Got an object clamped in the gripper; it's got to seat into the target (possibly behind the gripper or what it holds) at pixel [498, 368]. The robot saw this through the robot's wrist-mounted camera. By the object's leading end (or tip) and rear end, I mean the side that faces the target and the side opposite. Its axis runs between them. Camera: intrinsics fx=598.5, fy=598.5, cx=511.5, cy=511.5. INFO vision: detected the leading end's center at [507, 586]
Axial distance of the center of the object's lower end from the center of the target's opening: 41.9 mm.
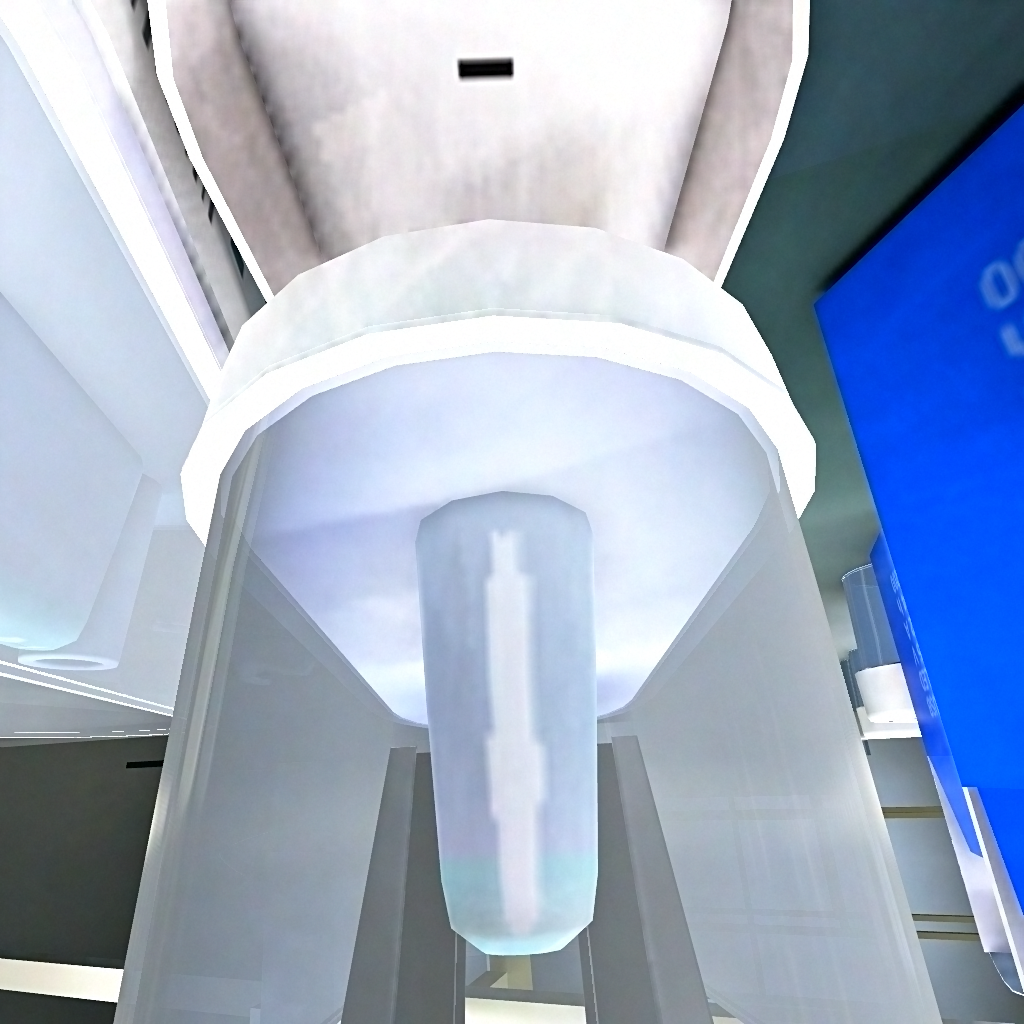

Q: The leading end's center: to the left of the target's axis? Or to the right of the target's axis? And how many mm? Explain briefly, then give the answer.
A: Leading end at [507, 586], target at [498, 368]
Gap along the axis ≈ 41.9 mm
Pushed straight in, it lands at [501, 423]
Its miss has a component of 1.3 px to the right
Scale that way ≈ 4.32 px/mm
Offset = 1.3 / 4.32 = 0.3 mm
Answer: right, 0.3 mm

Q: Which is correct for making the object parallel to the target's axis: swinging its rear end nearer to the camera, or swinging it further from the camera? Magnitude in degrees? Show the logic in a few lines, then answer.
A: If it were straight, the object would be seen about 74° from end-on
It's seen about 67° from end-on
Its rear end leans 74 - 67 = 7° nearer to the camera, so its leading end points further from the camera
Answer: further, 7 deg

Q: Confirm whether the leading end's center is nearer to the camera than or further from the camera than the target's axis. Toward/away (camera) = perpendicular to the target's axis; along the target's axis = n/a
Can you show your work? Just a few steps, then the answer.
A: Leading end at [507, 586], target at [498, 368]
Gap along the axis ≈ 41.9 mm
Pushed straight in, it lands at [501, 423]
Its miss has a component of 54.5 px further from the camera
Scale that way ≈ 2.47 px/mm
Offset = 54.5 / 2.47 = 22.1 mm
Answer: further

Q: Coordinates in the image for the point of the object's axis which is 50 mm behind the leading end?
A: [518, 845]

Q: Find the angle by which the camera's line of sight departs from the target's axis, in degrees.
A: 53 deg

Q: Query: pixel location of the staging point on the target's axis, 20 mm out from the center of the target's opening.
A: [500, 450]
